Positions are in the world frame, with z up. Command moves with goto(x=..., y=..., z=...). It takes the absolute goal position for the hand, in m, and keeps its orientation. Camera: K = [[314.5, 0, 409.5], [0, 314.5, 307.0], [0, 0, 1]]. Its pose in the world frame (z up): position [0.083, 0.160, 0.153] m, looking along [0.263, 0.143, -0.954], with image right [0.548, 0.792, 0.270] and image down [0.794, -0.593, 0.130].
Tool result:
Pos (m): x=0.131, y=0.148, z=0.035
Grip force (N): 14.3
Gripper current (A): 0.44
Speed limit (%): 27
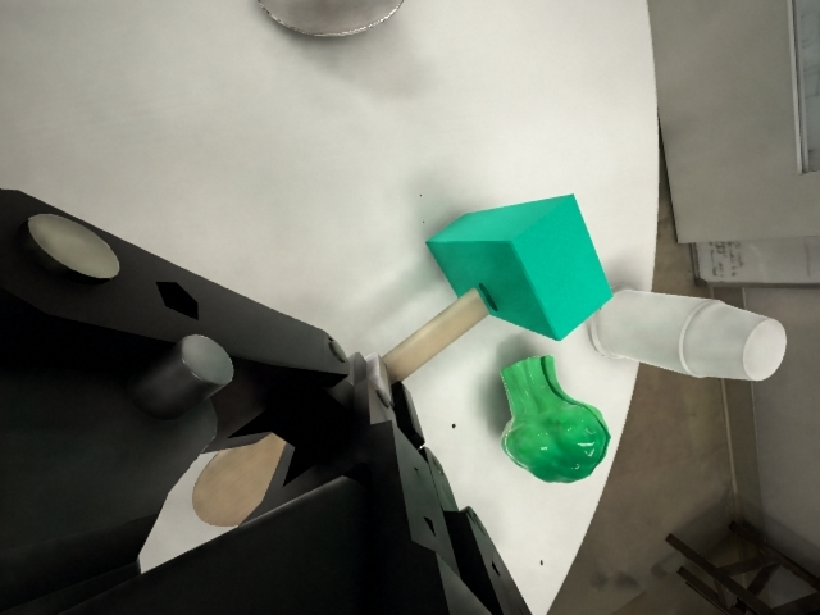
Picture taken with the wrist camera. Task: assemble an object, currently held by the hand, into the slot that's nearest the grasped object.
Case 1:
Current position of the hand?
x=0.131, y=0.148, z=0.035
